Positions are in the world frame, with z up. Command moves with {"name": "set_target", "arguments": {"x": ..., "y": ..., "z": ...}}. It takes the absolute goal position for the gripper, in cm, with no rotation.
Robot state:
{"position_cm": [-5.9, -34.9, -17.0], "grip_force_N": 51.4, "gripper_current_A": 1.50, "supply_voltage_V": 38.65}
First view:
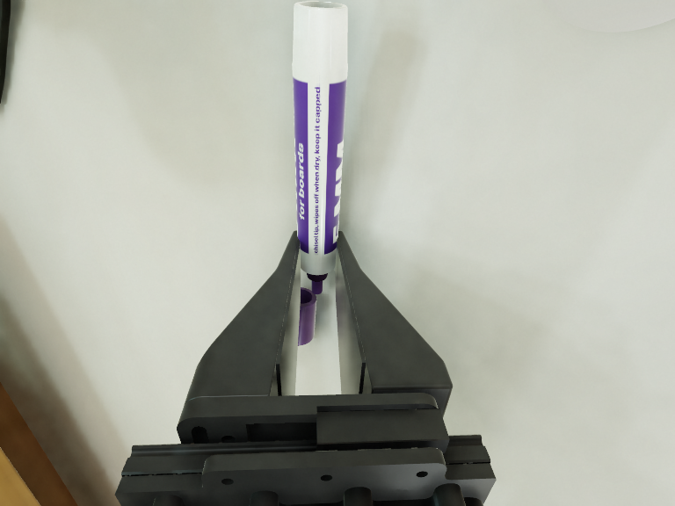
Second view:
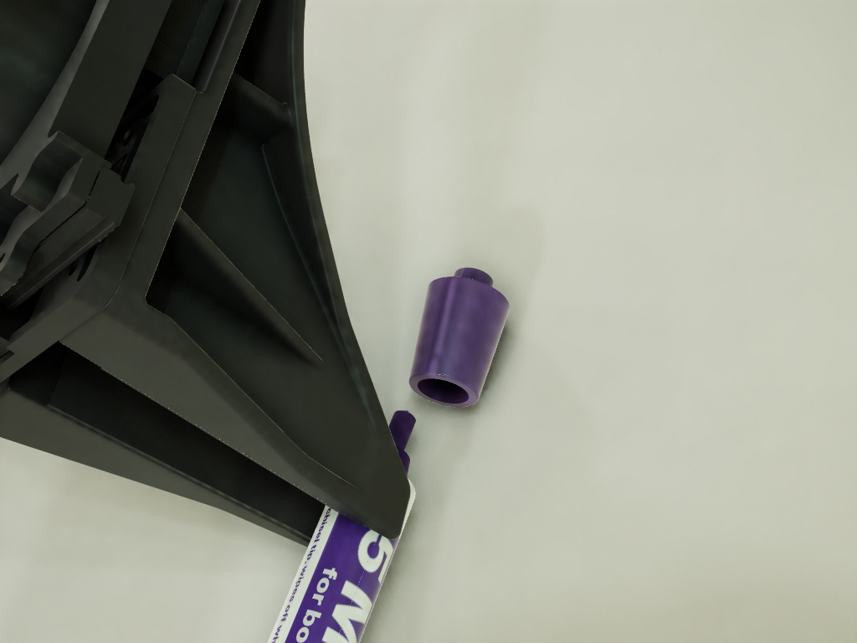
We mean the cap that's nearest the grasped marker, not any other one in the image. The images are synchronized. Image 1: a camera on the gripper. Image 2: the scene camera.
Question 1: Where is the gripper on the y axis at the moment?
-34.9
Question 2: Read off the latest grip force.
51.4 N
